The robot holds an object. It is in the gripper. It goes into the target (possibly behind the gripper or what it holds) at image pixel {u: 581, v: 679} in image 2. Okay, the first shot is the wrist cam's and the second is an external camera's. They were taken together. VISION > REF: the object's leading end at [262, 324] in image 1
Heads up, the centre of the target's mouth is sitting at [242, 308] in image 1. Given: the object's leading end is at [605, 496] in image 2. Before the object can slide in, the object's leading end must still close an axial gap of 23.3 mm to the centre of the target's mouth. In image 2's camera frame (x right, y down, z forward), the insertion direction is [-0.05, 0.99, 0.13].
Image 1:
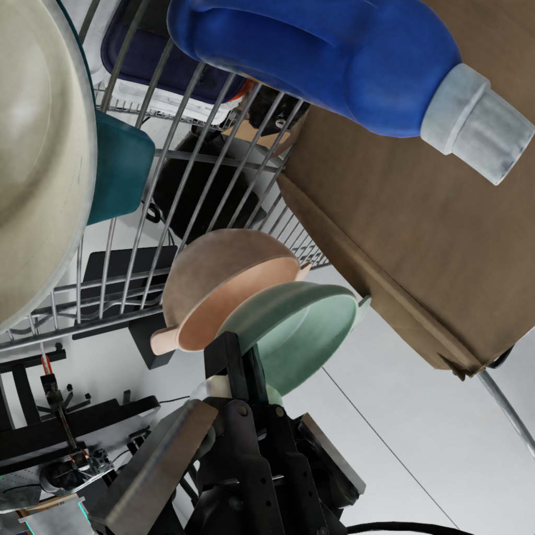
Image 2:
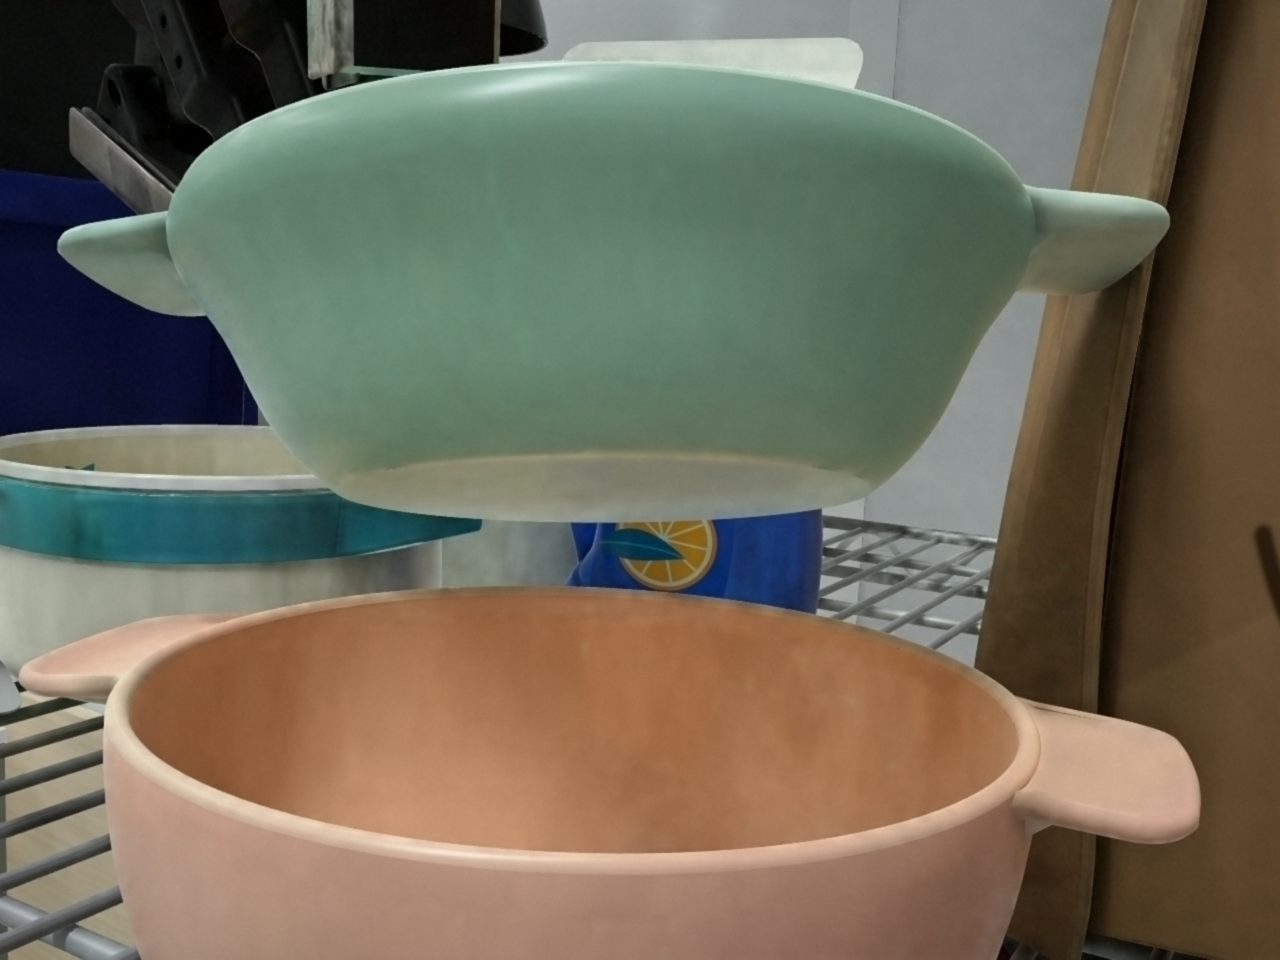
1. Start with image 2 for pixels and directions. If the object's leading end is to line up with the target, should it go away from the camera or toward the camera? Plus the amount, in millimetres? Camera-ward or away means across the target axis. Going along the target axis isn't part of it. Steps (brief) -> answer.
Image 2: leading end at [605, 496], target at [581, 679]
Image 1: leading end at [262, 324], target at [242, 308]
Let g be the gap along the axis, d the offset away from image 2's camera, and s the offset to the right in image 2
s ≈ 2.2 mm
In image 2 it looks 26.1 mm out along the axis: 0.96 g + 0.28 d = 26.1
In image 1 it looks 17.9 mm out along the axis: 0.95 g - 0.32 d + 0.07 s = 17.9
Solving: g = 23.2 mm, d = 13.5 mm
So: toward, 13.5 mm
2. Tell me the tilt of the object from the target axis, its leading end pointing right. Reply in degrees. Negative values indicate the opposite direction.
2
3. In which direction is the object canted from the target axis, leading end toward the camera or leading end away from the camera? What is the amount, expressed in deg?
toward, 15°
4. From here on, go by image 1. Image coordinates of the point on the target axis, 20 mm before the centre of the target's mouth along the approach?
[256, 328]
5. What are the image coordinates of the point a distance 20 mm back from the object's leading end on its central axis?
[278, 344]
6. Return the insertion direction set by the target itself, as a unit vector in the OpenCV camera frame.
[-0.59, -0.71, 0.38]
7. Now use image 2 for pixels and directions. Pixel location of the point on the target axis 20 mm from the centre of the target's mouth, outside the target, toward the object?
[587, 533]
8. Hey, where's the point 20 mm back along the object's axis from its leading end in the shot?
[605, 359]
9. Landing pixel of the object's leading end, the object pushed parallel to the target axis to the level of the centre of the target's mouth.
[598, 653]
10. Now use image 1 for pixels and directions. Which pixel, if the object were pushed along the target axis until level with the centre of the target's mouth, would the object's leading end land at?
[244, 300]
